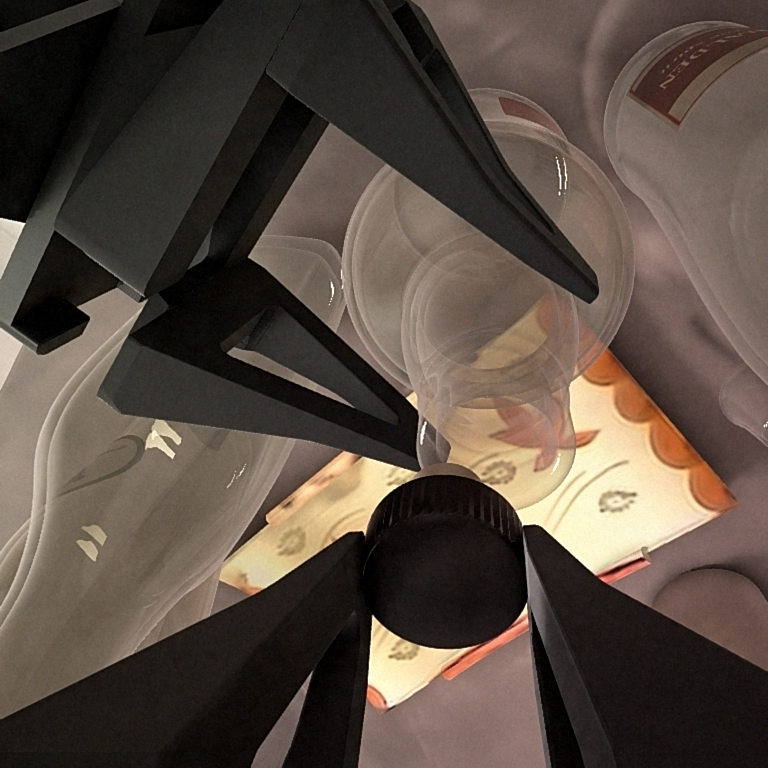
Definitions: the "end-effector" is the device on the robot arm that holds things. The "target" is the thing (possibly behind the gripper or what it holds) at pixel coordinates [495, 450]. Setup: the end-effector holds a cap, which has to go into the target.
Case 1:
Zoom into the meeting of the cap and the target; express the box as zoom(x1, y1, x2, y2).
zoom(250, 310, 620, 680)
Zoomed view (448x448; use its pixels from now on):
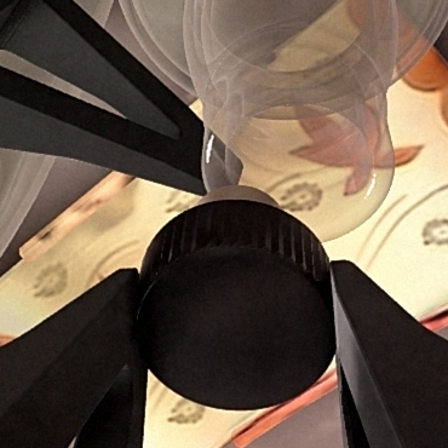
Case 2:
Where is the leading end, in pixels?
(238, 222)
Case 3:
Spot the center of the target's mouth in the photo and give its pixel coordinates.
(297, 170)
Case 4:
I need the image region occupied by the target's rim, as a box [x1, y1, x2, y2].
[223, 105, 371, 230]
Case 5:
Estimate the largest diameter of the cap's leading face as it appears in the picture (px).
96
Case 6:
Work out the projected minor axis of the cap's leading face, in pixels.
80
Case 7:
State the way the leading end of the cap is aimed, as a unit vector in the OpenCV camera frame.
[0.09, -0.42, 0.90]
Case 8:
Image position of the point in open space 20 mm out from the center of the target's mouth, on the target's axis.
(301, 249)
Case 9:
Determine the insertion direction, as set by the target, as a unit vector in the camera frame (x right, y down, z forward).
[0.10, -0.46, 0.88]
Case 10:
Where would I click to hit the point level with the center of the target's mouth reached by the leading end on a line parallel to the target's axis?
(238, 218)
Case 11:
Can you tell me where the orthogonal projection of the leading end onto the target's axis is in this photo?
(297, 174)
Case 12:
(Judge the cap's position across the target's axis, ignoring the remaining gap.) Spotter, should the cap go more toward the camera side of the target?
Yes
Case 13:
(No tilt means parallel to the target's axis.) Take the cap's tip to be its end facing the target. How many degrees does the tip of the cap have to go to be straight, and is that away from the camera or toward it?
2°, toward the camera
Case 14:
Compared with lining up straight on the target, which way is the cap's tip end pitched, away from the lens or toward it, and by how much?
Away from the lens, 2°
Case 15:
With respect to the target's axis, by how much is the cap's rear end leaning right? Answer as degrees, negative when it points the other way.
1
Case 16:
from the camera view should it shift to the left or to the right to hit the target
to the right
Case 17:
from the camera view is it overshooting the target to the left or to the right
to the left
